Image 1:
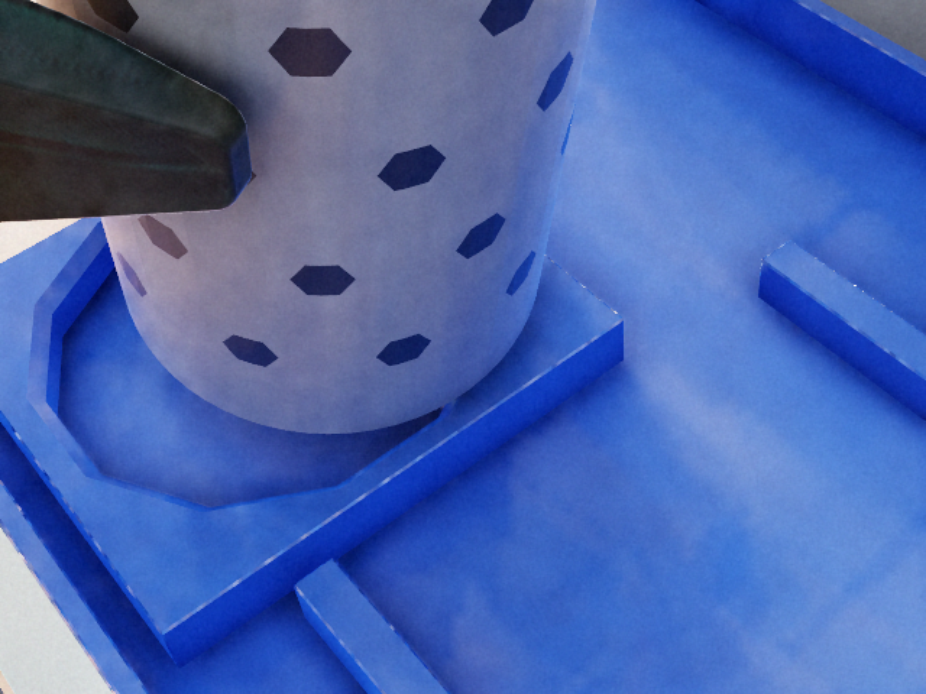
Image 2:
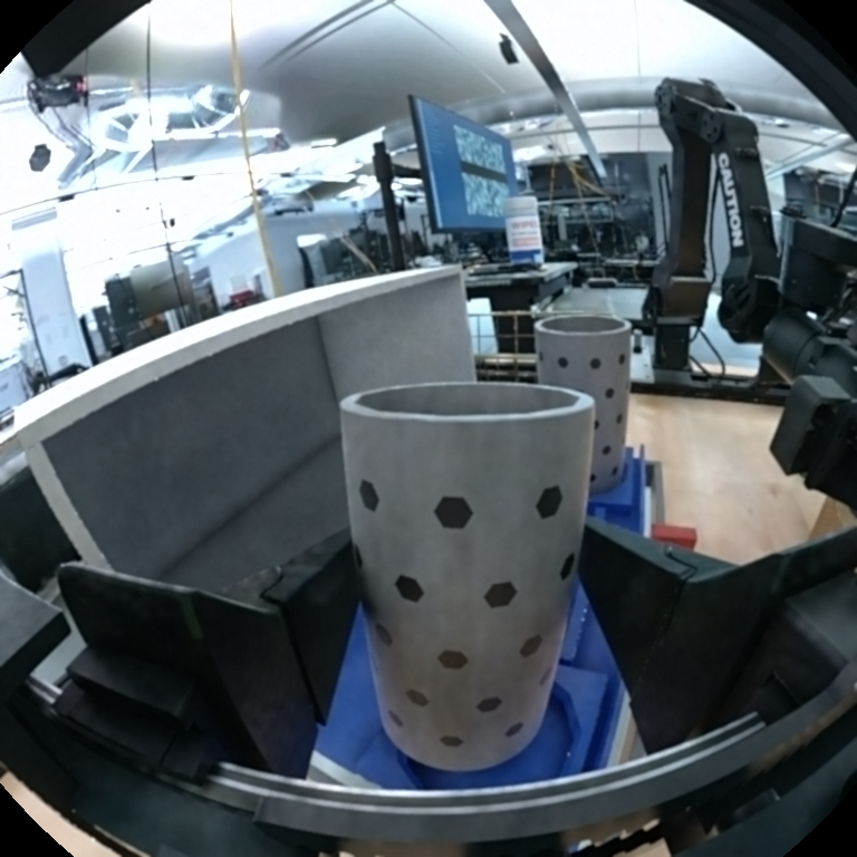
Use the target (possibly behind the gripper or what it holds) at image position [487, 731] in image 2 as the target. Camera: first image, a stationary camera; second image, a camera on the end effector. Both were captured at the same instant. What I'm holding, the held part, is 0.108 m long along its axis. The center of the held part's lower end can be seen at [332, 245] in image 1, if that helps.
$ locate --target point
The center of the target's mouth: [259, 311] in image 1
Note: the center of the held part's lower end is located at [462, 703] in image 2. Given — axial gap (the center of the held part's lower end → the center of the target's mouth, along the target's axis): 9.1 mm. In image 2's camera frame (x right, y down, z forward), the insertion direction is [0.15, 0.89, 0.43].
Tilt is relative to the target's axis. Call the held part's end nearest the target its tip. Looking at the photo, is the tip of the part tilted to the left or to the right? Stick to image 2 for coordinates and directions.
To the left.
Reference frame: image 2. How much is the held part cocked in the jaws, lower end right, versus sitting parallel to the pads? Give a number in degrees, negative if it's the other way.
0
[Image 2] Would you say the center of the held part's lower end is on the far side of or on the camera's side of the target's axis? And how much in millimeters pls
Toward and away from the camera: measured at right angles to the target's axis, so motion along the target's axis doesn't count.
10.1 mm to the far side
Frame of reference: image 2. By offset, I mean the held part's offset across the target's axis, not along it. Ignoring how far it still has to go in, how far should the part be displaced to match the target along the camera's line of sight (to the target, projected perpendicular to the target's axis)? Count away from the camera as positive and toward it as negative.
-10.1 mm
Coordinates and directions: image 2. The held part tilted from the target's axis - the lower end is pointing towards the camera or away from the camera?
towards
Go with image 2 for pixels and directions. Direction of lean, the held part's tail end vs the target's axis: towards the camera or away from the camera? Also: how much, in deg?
12° away
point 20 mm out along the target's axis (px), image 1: [228, 210]
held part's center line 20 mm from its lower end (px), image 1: [329, 158]
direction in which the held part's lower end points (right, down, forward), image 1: [-0.06, 0.48, 0.88]
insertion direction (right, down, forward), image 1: [0.10, 0.65, 0.76]
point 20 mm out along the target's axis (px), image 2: [485, 713]
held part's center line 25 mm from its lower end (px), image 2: [464, 659]
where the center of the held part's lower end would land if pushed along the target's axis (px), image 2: [464, 712]
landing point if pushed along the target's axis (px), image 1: [343, 289]
